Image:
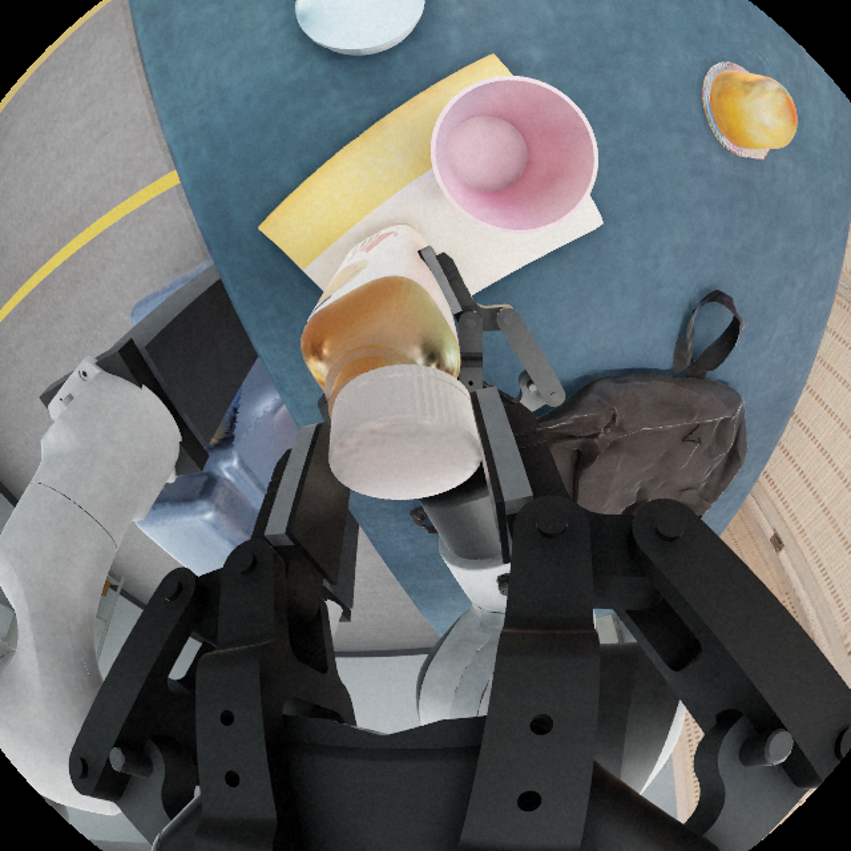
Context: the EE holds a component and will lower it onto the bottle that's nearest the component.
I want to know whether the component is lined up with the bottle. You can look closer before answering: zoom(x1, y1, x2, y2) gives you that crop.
zoom(210, 220, 550, 560)
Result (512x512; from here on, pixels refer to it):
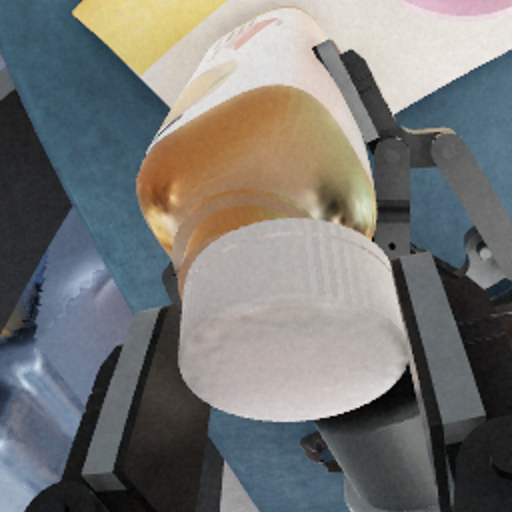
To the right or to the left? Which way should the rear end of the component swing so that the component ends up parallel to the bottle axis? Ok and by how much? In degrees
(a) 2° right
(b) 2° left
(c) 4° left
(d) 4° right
c
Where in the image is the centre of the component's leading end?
(290, 294)
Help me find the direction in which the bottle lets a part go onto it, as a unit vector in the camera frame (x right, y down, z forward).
[-0.04, -0.66, 0.75]
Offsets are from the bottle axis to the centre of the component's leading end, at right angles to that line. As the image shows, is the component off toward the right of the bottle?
Yes
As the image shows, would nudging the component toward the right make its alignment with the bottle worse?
Yes
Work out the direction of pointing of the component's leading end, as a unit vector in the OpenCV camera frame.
[-0.09, -0.80, 0.60]
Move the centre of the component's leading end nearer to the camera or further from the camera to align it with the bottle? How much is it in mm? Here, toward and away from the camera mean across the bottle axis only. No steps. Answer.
Further, 15.2 mm
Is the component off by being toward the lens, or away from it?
Toward the lens, 15.2 mm.
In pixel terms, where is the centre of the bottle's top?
(246, 290)
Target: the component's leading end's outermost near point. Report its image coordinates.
(301, 216)
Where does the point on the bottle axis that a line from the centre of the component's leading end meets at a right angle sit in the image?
(239, 349)
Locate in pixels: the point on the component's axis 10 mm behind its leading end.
(292, 339)
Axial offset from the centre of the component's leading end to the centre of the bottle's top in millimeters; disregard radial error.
18.6 mm
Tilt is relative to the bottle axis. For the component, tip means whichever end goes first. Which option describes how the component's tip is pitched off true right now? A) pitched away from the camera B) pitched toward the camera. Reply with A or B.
B
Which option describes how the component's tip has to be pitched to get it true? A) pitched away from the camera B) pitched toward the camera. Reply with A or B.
A
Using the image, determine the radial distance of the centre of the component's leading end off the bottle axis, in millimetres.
17.6 mm
